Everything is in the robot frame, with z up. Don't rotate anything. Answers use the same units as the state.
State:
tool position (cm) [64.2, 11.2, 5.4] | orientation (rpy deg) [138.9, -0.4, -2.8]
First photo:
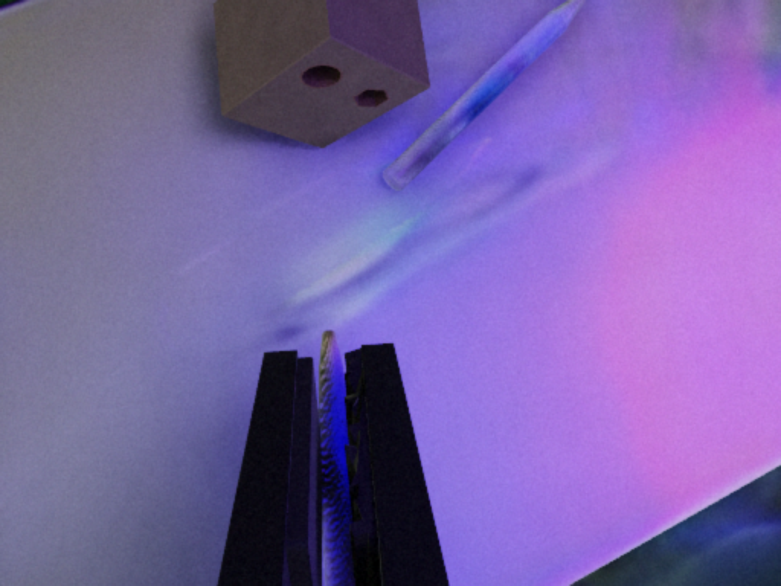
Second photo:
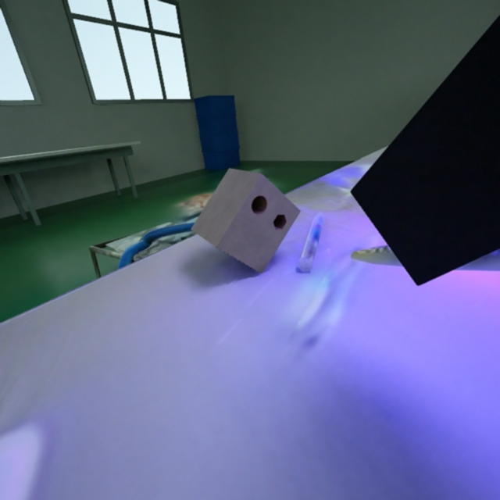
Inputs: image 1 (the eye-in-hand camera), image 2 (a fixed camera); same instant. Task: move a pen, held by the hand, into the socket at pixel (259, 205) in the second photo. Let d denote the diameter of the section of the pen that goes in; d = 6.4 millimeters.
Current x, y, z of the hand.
[64.2, 11.2, 5.4]
